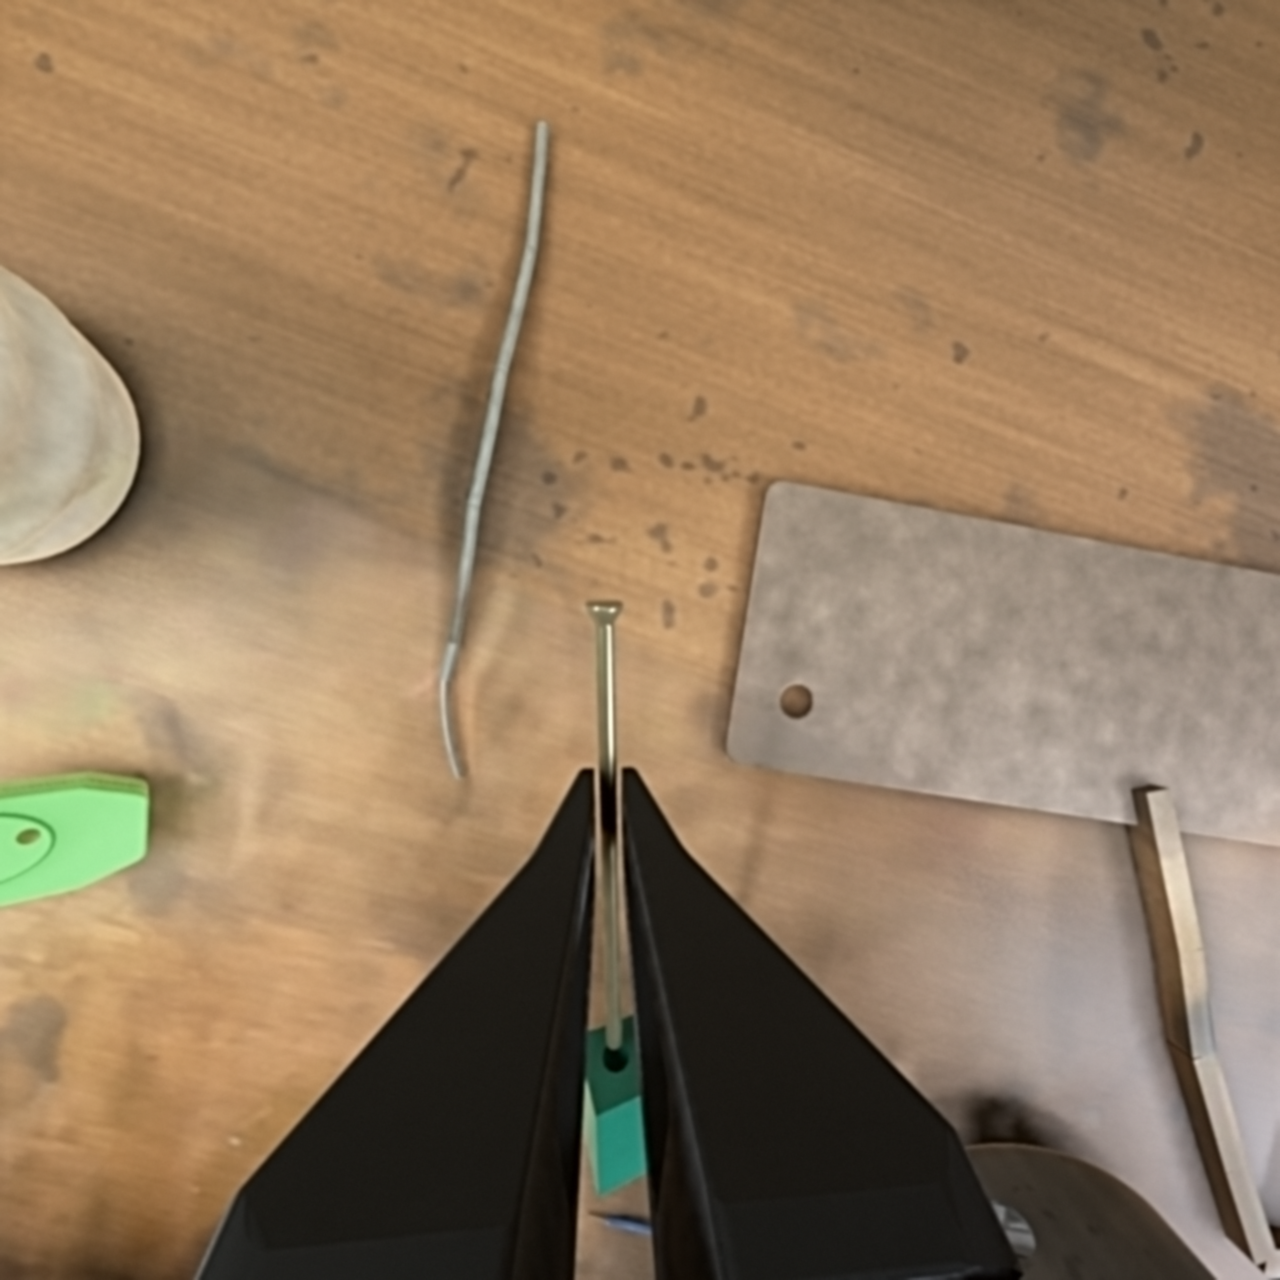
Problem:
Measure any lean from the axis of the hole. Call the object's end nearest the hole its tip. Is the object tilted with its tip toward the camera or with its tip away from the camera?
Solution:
It's tilted 2° with its tip toward the camera.
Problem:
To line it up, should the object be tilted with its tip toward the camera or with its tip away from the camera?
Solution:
Tilt it 2° with its tip away from the camera.
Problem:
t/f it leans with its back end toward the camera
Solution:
false
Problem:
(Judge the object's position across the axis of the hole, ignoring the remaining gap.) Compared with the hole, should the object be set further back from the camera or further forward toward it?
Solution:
Further forward
